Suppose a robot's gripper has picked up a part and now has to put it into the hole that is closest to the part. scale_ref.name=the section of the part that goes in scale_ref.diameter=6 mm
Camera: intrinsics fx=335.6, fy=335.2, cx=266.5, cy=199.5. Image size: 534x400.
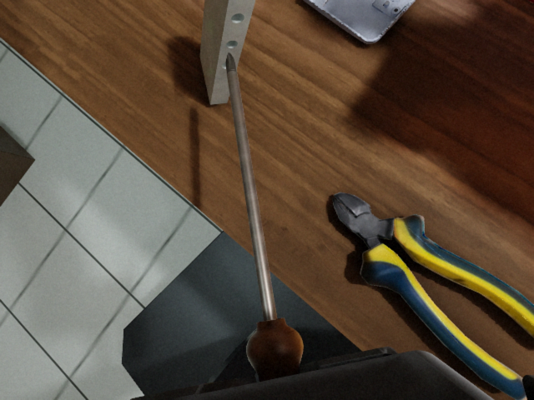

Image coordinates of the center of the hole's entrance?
(231, 44)
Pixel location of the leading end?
(228, 53)
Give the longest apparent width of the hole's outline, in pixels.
12
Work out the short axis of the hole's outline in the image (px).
7
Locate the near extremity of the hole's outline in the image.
(231, 40)
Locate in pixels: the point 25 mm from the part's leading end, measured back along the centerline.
(234, 89)
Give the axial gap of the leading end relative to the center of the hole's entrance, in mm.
6.0
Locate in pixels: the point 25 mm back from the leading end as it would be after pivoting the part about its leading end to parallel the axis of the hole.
(238, 93)
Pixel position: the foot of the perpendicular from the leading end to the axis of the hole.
(234, 53)
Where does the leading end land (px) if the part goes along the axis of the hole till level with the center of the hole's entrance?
(226, 43)
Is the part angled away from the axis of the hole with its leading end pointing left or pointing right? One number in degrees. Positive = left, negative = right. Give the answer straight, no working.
-3
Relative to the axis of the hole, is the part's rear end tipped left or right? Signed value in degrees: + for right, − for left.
-3
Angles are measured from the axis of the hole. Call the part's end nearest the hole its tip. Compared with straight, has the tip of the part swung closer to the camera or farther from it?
farther
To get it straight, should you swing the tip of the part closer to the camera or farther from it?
closer
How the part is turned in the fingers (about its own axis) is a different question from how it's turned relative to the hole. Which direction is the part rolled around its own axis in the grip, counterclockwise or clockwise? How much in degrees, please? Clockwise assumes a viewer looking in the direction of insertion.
Can't tell exactly from this view: somewhere between 31° clockwise and 6° counterclockwise. I'd look again from closer, or from another side.
